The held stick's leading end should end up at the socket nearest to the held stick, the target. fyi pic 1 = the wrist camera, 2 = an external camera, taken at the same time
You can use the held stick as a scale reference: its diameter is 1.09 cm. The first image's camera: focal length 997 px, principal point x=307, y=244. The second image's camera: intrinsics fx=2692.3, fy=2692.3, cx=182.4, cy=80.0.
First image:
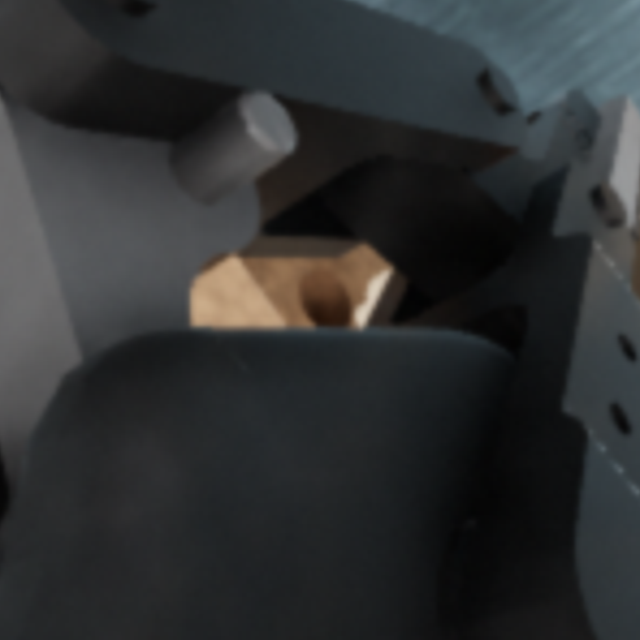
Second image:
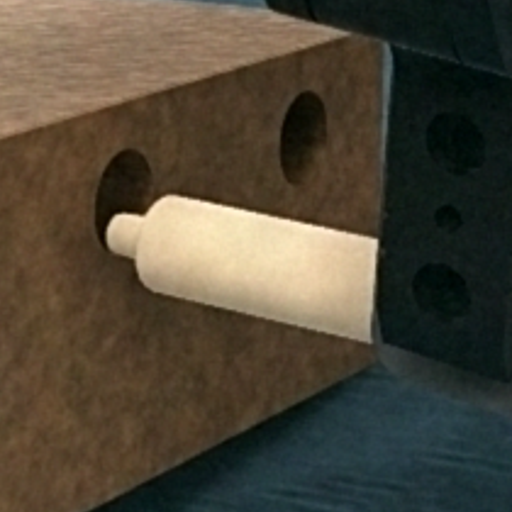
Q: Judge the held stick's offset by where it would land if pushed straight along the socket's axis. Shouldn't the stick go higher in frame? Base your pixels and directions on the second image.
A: Yes

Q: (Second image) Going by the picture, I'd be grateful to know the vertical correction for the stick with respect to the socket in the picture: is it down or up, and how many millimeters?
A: Up, 4 mm

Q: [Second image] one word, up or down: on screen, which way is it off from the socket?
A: down

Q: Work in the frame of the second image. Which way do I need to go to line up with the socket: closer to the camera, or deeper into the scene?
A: Deeper into the scene.

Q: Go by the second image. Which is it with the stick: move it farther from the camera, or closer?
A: Move it farther from the camera, 6 mm.

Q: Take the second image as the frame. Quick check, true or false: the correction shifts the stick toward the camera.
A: False

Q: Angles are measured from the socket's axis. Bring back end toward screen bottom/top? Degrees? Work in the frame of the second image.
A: Toward screen top, 3°

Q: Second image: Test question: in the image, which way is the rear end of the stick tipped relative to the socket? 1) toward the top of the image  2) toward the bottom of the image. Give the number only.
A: 2

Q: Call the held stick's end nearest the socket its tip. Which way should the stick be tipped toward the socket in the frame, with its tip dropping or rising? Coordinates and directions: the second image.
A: dropping
